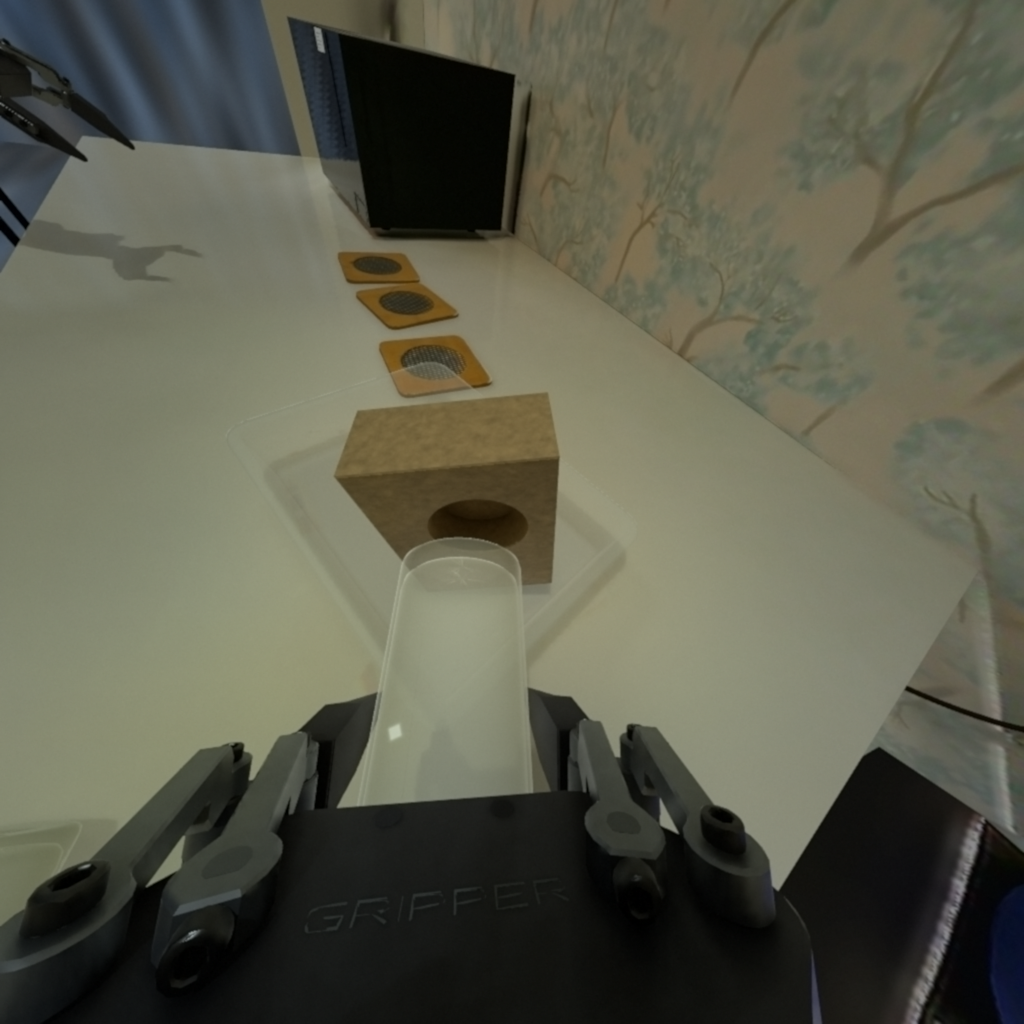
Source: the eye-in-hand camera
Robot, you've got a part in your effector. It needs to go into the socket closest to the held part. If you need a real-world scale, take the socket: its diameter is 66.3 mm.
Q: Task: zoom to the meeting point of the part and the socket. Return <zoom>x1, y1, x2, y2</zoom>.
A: <zoom>200, 290, 690, 780</zoom>
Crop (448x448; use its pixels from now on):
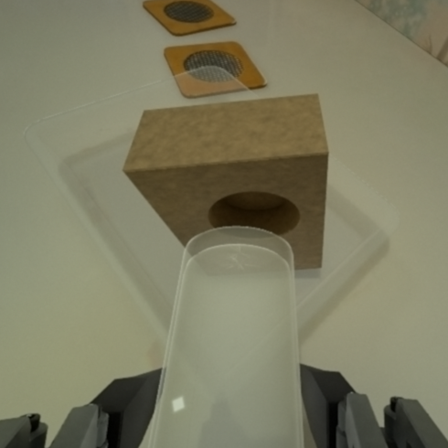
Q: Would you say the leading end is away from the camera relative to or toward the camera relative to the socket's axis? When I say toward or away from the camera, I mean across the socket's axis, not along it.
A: Toward
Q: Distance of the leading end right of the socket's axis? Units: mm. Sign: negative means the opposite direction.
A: -8.8
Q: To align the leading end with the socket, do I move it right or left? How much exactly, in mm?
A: Right, 8.8 mm
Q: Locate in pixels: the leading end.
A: x=240, y=250
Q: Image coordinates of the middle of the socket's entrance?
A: x=254, y=219
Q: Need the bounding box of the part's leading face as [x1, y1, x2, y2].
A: [188, 224, 290, 270]
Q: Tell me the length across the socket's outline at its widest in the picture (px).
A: 92 px
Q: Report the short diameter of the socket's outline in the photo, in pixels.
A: 49 px
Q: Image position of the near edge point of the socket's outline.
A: x=256, y=191
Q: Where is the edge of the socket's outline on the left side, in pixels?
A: x=208, y=218
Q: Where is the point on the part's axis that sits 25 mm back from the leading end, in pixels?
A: x=237, y=292
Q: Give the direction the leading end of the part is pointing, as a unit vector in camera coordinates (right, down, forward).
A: [-0.04, -0.81, 0.58]
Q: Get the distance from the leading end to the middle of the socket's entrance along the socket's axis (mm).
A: 36.5 mm
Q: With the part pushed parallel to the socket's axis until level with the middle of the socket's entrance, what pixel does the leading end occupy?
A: x=242, y=200
